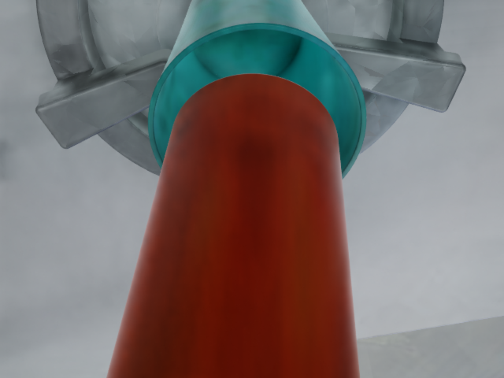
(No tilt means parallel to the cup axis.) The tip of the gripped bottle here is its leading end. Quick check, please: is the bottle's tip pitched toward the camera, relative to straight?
Yes
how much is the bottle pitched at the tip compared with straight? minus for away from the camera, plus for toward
+4°
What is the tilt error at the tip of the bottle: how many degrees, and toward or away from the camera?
4° toward the camera
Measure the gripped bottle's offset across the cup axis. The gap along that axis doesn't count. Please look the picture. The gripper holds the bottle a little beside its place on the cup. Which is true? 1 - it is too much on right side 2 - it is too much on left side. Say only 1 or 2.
2
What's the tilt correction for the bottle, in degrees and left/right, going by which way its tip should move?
6° left
